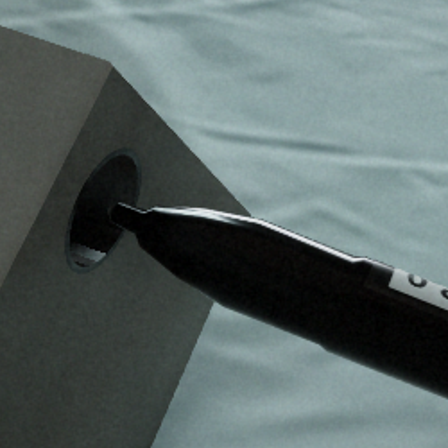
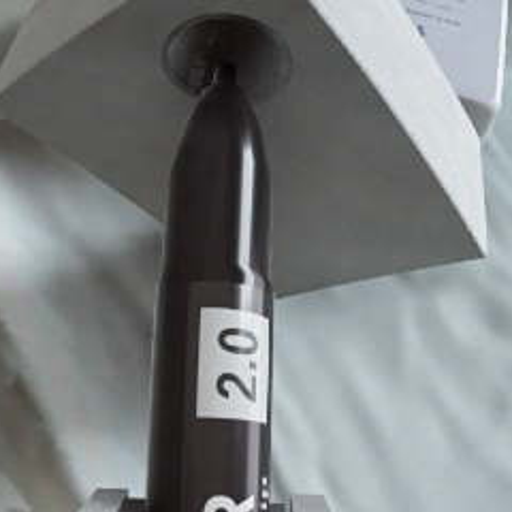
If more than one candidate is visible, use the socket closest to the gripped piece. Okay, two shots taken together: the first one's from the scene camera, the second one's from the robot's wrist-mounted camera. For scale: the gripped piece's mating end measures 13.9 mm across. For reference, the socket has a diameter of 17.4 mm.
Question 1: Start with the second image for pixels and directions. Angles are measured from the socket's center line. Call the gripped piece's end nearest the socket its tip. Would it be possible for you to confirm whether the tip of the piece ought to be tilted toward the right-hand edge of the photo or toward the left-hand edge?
It ought to be tilted toward the right-hand edge.
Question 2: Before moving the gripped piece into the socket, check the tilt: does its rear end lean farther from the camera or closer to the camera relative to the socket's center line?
Farther
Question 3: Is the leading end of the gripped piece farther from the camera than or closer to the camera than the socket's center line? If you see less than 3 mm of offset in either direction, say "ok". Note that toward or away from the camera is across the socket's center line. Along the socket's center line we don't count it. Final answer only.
ok
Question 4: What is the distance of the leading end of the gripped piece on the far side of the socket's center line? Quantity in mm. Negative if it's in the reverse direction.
-0.4
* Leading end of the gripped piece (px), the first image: (107, 209)
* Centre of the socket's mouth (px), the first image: (105, 210)
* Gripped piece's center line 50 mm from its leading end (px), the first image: (419, 332)
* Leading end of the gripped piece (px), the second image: (227, 62)
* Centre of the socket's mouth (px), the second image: (226, 63)
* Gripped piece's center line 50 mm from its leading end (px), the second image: (211, 382)
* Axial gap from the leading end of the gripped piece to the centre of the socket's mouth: 0.3 mm
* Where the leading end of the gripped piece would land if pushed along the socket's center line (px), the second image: (227, 61)
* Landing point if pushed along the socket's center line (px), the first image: (105, 208)
